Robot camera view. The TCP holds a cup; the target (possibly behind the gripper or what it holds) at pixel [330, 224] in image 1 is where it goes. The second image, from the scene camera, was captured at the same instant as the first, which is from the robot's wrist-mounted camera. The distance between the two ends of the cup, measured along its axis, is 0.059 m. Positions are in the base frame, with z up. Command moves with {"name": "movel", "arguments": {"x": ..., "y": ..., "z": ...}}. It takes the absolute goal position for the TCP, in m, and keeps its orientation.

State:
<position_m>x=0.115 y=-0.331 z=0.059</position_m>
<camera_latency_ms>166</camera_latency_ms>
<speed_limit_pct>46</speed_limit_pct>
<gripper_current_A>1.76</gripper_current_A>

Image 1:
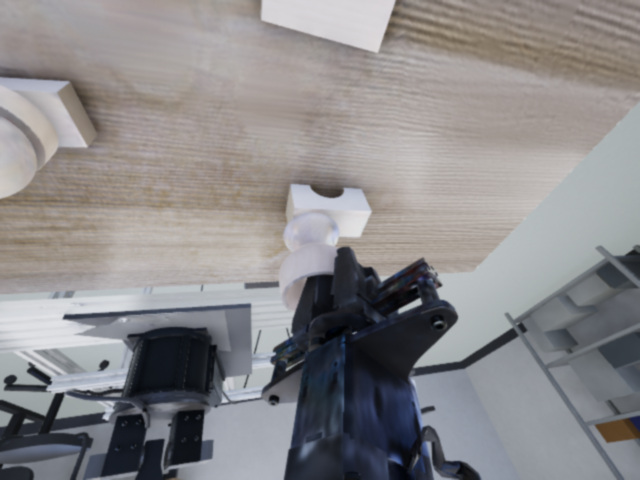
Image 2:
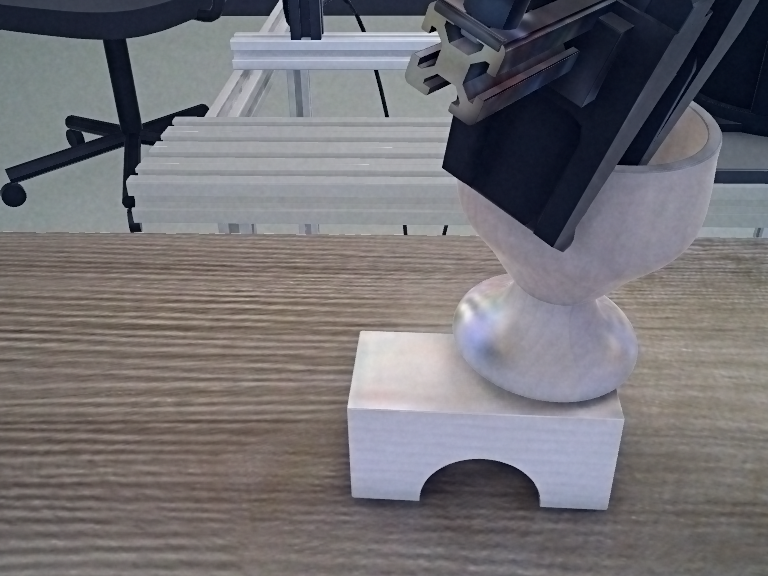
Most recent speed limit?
46%
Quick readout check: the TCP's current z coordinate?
0.059 m
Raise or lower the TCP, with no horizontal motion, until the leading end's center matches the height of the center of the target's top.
{"name": "movel", "arguments": {"x": 0.115, "y": -0.331, "z": 0.055}}
